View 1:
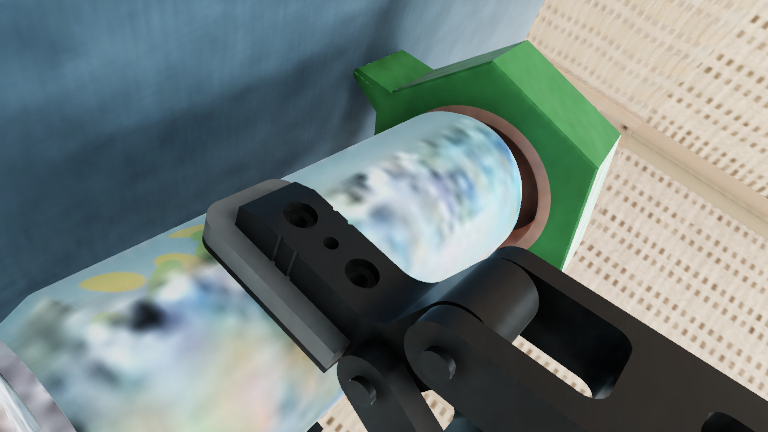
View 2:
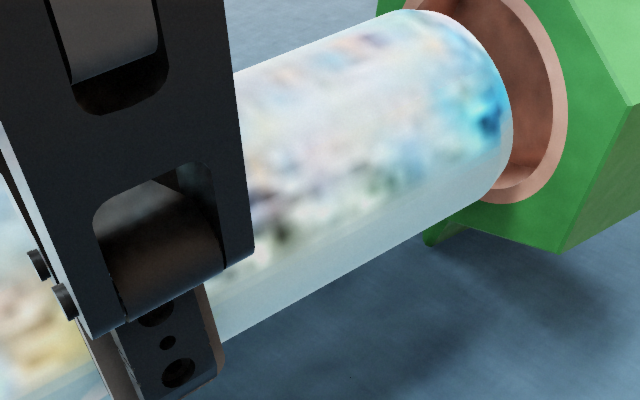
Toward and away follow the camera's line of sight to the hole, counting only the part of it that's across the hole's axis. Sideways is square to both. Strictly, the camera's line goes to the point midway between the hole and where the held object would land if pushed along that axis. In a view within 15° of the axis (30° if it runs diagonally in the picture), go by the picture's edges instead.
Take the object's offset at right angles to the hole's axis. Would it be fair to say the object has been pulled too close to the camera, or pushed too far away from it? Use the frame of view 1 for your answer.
pulled
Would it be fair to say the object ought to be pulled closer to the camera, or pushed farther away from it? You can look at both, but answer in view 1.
pushed
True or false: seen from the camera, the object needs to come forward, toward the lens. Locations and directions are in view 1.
False
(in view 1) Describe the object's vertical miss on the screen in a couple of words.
Too far up
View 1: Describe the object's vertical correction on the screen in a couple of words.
Move it down
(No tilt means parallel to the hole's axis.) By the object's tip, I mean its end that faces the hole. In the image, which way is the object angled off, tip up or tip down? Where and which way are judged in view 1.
Tip down
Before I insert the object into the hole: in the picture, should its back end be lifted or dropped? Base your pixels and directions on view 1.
Dropped
